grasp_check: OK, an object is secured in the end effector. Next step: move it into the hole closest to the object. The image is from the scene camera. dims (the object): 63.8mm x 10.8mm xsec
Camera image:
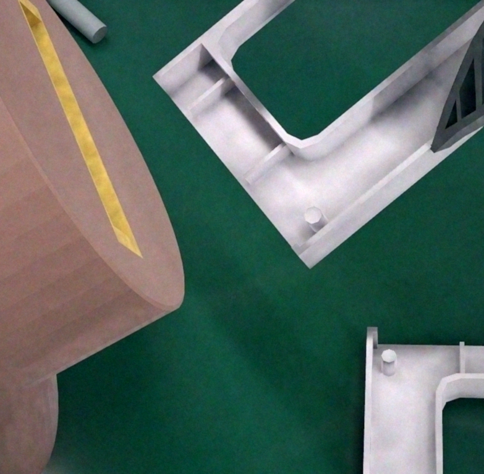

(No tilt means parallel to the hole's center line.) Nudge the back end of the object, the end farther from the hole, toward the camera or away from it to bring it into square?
Toward the camera
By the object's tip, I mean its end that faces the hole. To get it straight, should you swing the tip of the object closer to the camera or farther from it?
farther
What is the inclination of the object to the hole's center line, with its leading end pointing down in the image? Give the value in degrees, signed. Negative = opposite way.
+10.2
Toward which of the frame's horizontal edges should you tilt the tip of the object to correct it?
Toward the top edge
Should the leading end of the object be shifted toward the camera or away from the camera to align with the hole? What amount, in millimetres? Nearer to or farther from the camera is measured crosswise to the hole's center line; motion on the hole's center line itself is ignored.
toward, 18.9 mm
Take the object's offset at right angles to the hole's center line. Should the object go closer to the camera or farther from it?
Closer
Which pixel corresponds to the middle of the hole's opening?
(75, 117)
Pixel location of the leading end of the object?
(229, 170)
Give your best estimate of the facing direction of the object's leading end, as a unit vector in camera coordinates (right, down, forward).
[-0.77, 0.64, 0.02]
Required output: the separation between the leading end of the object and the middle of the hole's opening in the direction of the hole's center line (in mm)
22.9 mm
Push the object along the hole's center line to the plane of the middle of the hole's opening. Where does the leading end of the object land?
(150, 214)
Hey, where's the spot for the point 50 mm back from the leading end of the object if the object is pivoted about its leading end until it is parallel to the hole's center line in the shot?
(407, 71)
